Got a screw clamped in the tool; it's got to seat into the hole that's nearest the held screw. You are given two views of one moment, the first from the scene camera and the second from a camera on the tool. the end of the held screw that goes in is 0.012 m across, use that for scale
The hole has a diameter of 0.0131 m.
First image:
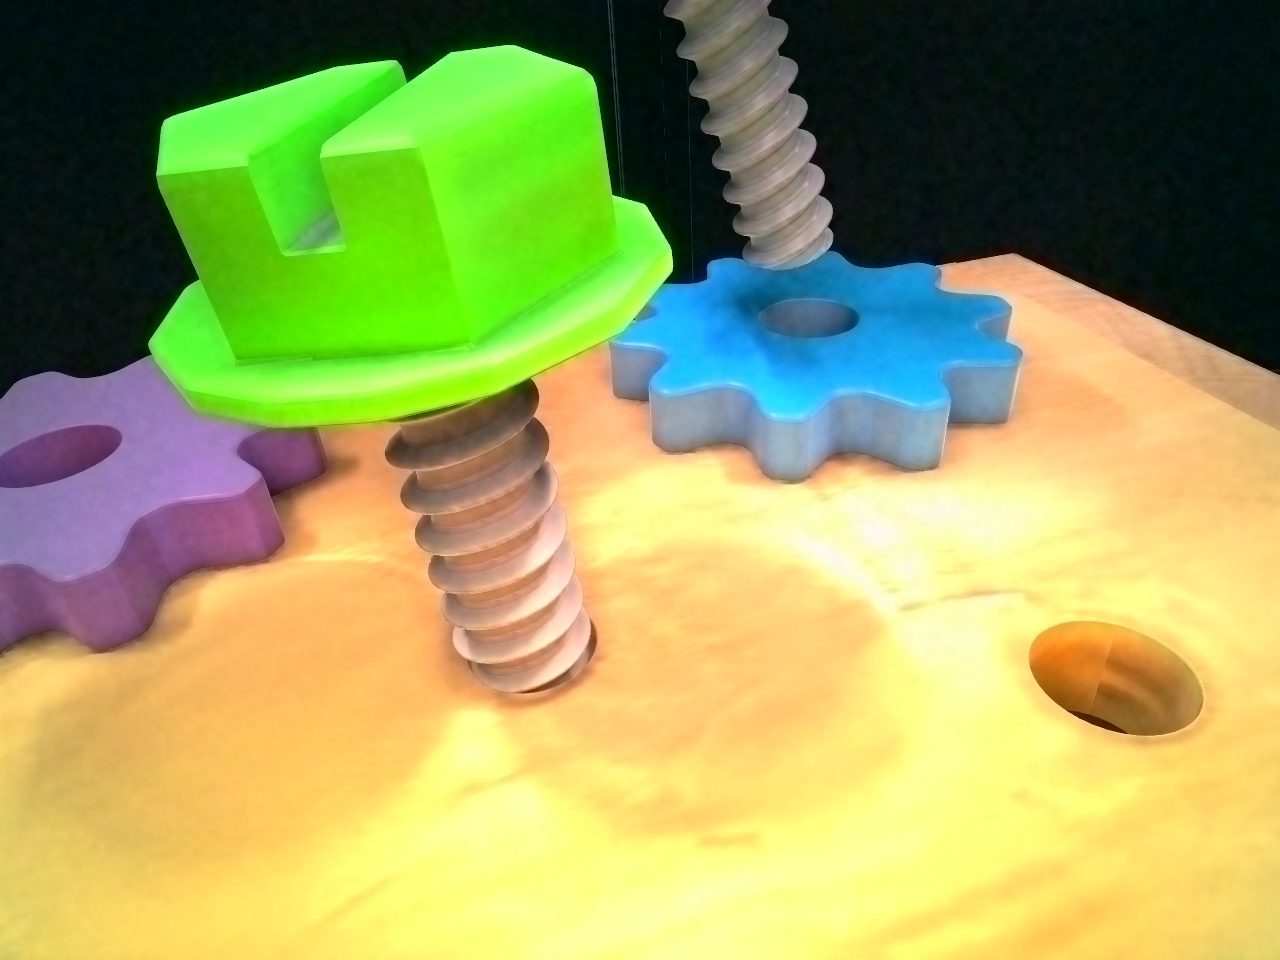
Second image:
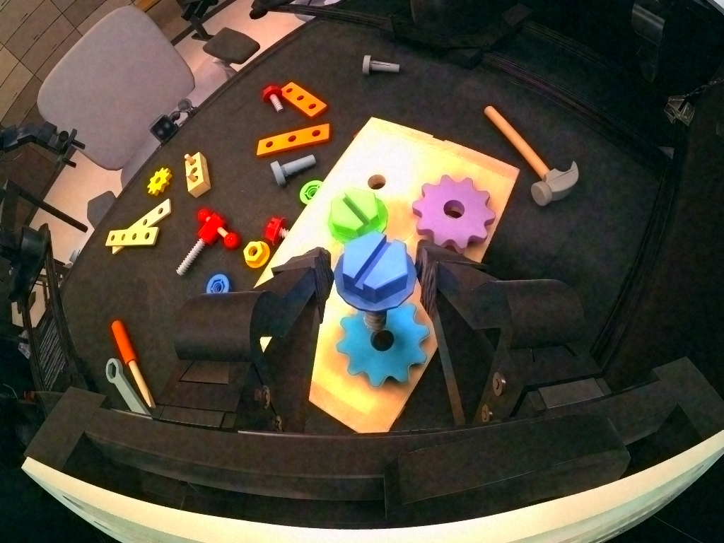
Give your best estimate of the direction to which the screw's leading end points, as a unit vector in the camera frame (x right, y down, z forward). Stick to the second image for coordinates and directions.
[0.03, 0.55, 0.83]
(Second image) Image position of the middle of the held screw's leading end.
[375, 323]
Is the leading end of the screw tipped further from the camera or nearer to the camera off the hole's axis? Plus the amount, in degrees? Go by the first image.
Further, 8°
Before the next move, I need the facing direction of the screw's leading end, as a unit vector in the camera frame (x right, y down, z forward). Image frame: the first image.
[0.35, 0.73, 0.58]
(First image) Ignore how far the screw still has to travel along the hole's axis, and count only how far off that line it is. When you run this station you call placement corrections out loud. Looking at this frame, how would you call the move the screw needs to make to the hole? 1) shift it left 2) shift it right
2
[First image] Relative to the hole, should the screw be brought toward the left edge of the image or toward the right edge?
It should be brought toward the right edge.
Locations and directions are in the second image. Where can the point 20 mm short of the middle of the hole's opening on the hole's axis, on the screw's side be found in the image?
[376, 335]
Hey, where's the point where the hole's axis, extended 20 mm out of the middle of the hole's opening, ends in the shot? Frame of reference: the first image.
[815, 161]
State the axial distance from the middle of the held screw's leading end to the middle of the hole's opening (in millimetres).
11.3 mm
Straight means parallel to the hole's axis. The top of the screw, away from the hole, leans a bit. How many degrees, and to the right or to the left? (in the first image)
16° to the left
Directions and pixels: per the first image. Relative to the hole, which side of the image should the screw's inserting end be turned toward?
Left
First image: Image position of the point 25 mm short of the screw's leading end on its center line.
[727, 38]
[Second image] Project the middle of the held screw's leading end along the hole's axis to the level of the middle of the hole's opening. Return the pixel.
[379, 326]
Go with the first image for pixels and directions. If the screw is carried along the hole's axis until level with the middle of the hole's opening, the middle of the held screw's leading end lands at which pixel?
[786, 339]
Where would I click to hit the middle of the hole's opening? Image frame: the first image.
[808, 316]
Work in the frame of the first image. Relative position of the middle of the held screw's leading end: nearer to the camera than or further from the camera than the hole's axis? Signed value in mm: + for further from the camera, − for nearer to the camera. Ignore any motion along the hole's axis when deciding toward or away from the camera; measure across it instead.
-7.4
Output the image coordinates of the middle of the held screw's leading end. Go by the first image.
[789, 252]
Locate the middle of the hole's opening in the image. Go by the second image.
[382, 339]
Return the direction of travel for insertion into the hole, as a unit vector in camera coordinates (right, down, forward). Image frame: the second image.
[0.20, 0.31, 0.93]
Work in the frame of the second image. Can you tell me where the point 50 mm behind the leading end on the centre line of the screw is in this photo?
[376, 271]
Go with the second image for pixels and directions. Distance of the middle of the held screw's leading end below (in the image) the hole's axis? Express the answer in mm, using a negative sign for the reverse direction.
-7.7
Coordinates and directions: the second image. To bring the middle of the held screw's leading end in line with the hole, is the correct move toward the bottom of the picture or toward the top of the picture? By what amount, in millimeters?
Down, 7.7 mm
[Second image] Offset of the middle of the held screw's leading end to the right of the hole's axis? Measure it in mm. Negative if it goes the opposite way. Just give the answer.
-1.7
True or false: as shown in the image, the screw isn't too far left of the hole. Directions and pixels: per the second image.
False
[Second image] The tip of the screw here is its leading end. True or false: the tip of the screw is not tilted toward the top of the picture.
True
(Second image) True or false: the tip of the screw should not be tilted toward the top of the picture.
False
